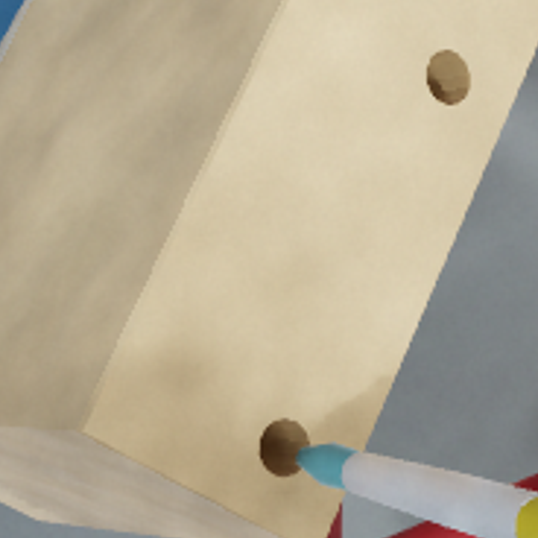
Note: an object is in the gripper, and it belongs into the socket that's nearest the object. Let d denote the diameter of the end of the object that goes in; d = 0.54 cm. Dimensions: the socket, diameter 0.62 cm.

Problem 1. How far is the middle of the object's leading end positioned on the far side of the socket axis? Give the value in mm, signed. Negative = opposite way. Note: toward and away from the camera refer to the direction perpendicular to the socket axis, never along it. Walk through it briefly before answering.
Leading end at [303, 456], socket at [284, 447]
Gap along the axis ≈ 1.6 mm
Pushed straight in, it lands at [295, 456]
Its miss has a component of 11.4 px further from the camera
Scale that way ≈ 8.2 px/mm
Offset = 11.4 / 8.2 = 1.4 mm
=> 1.4
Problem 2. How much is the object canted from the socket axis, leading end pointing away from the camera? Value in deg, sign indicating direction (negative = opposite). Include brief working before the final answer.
Leading end at [303, 456]
30 mm back along its center line: [455, 500]
If it were straight, that would be at [483, 470]
The difference has a component of 23.2 px nearer to the camera
At about 8.44 px/mm, that's 23.2 / 8.44 = 2.7 mm
Its rear end leans asin(2.7 / 30) = 5° that way, so its leading end points further from the camera
=> 5
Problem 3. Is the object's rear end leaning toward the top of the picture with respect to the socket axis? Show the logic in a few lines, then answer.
Leading end at [303, 456]
30 mm back along its center line: [455, 500]
If it were straight, that would be at [483, 470]
The difference has a component of 31.8 px toward the bottom of the picture
At about 10.59 px/mm, that's 31.8 / 10.59 = 3.0 mm
Its rear end leans asin(3.0 / 30) = 6° that way, so its leading end points toward the top of the picture
=> no
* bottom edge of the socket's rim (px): [282, 477]
